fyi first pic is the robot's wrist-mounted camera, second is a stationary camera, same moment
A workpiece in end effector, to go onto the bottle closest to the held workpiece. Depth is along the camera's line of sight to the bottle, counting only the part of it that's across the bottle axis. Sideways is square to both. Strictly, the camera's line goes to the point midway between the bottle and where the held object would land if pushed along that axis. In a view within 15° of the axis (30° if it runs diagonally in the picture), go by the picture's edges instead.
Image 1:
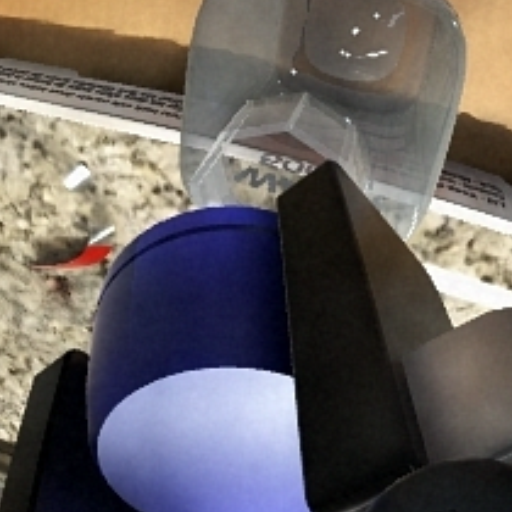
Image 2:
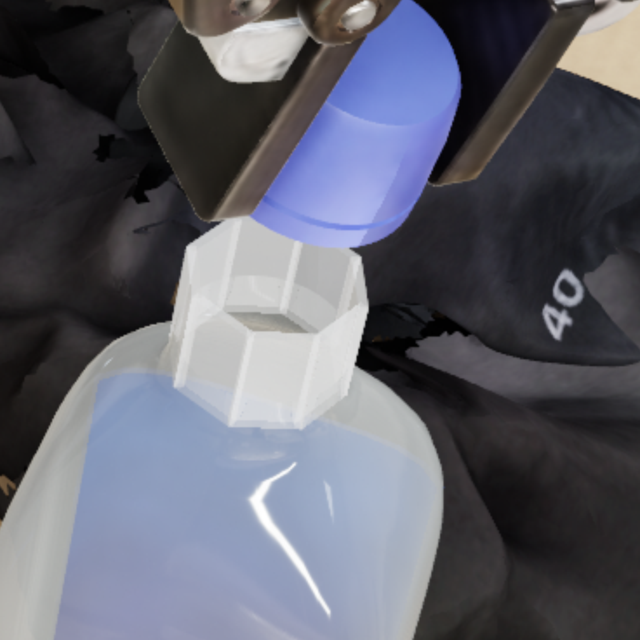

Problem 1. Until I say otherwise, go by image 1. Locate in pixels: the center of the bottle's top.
[273, 204]

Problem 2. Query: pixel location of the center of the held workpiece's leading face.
[231, 319]

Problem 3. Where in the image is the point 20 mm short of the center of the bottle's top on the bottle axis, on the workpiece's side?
[242, 271]

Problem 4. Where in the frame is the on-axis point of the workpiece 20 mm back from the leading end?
[229, 452]

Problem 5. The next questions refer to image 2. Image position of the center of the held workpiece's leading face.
[303, 155]

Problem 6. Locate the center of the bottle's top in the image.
[277, 277]

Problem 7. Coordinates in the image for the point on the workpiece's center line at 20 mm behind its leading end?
[363, 56]

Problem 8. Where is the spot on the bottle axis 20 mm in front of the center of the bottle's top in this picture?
[302, 167]

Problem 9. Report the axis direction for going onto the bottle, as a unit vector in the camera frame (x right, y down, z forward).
[-0.19, 0.74, 0.65]

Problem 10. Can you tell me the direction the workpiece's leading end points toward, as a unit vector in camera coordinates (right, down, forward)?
[-0.40, 0.62, 0.68]

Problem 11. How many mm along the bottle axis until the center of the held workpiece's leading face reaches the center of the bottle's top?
25.1 mm

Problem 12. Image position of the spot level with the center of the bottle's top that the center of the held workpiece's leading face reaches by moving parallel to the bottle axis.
[272, 294]

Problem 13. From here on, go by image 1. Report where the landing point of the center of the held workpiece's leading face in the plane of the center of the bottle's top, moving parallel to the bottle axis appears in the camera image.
[271, 226]

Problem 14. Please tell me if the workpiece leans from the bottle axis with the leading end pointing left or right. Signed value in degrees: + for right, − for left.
-14

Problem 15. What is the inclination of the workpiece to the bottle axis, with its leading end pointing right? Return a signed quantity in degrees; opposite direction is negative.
-14

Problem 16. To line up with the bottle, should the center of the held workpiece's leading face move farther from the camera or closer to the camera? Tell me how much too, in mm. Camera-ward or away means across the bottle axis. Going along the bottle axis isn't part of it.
closer, 3.5 mm

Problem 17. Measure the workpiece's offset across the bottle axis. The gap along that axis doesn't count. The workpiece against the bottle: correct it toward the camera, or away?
toward the camera

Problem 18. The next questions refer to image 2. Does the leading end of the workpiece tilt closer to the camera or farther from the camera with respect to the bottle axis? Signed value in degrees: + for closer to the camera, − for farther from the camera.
-4

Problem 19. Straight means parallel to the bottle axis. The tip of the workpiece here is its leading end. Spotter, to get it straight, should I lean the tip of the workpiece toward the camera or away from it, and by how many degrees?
Toward the camera, 4°
